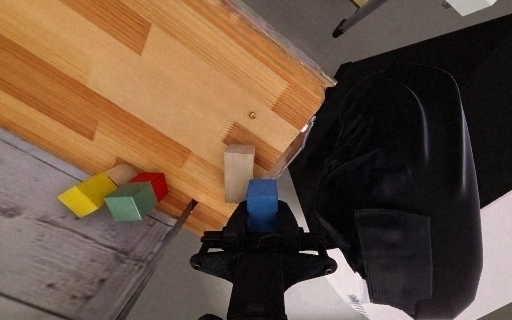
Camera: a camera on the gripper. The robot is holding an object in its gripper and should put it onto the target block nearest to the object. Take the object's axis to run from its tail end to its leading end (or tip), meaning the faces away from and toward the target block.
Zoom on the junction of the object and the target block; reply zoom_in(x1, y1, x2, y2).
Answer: zoom_in(180, 110, 340, 270)
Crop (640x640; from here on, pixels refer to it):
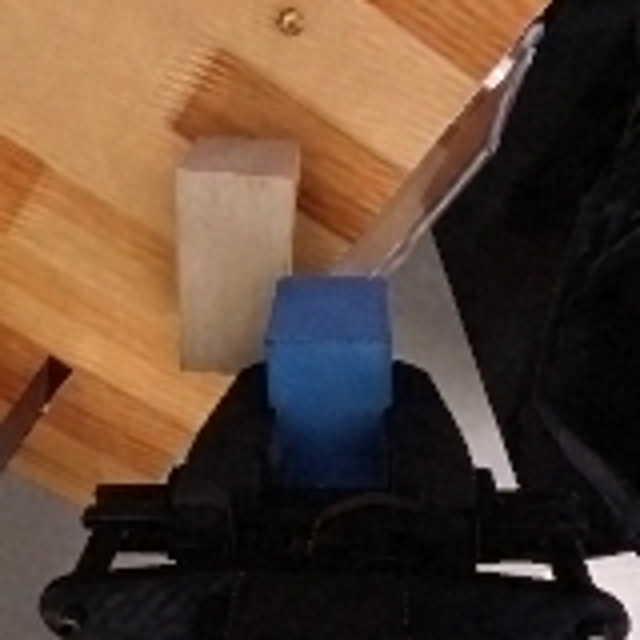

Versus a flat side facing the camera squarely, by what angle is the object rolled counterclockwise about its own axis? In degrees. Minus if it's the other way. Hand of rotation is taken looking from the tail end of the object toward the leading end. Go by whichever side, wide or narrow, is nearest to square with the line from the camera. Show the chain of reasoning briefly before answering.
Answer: Across its leading end, its midline runs from (284, 372) to (388, 372)
Square to the camera, that would run from (284, 369) to (387, 375)
So it's rolled about 4° counterclockwise
=> 4

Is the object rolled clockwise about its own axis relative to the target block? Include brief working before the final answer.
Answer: Across its leading end, its midline runs from (284, 372) to (388, 372)
Matched to the target block, that would run from (284, 367) to (387, 377)
So it's rolled about 6° counterclockwise
=> No

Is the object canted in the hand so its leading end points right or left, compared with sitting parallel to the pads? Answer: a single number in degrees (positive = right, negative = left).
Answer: 0

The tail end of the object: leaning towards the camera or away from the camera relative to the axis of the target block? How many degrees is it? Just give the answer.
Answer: 0°

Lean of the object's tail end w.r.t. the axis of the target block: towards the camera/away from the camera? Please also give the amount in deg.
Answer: 0°

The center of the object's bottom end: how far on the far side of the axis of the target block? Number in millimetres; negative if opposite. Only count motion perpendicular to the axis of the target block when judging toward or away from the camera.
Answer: 23.0

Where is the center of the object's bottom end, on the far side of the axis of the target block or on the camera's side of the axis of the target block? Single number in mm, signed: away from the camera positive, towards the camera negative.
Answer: 23.0

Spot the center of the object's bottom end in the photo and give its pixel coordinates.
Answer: (336, 372)

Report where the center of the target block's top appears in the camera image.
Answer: (231, 282)

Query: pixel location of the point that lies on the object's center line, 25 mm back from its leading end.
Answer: (332, 436)

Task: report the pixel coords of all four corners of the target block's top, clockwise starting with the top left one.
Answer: (174, 168), (294, 178), (282, 381), (178, 372)

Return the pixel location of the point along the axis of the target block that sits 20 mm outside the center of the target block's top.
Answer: (218, 324)

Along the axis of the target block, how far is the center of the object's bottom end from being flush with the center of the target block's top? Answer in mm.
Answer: 0.8 mm

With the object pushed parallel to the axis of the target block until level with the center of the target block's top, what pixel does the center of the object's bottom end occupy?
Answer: (336, 370)

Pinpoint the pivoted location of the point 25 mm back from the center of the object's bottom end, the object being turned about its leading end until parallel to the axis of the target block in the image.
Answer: (334, 436)
